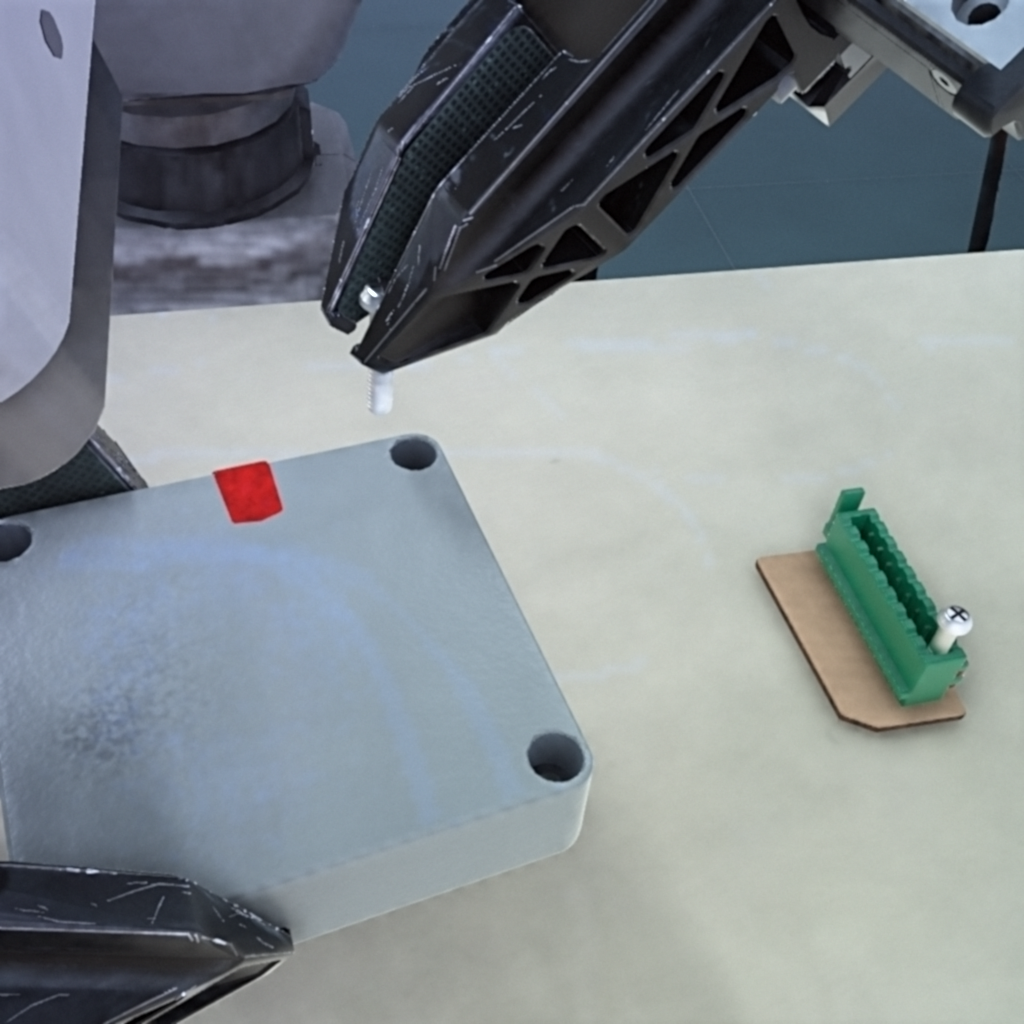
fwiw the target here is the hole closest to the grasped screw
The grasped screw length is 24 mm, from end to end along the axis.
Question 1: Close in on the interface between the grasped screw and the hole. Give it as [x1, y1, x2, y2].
[220, 210, 530, 520]
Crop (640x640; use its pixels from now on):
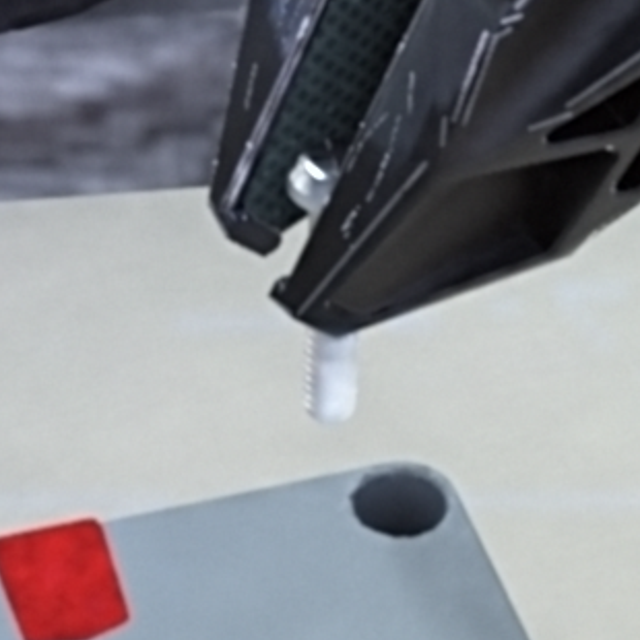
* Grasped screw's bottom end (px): (329, 411)
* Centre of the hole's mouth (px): (400, 502)
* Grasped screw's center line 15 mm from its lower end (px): (334, 256)
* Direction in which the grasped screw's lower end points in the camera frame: [-0.10, 0.73, 0.68]
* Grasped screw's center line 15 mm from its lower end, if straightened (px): (326, 265)
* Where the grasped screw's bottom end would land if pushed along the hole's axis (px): (330, 517)
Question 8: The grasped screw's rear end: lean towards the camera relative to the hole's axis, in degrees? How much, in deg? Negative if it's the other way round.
-4.2
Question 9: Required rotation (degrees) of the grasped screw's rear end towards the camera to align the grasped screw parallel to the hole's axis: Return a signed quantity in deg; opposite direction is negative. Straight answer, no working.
4.2
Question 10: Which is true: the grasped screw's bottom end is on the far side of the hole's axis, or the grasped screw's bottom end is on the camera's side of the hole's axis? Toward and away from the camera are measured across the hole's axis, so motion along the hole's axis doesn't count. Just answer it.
Camera's side
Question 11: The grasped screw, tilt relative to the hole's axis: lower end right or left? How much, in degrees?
2.0 degrees left
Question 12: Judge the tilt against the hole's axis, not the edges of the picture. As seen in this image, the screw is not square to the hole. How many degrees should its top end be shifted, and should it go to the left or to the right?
2.0 degrees, to the left
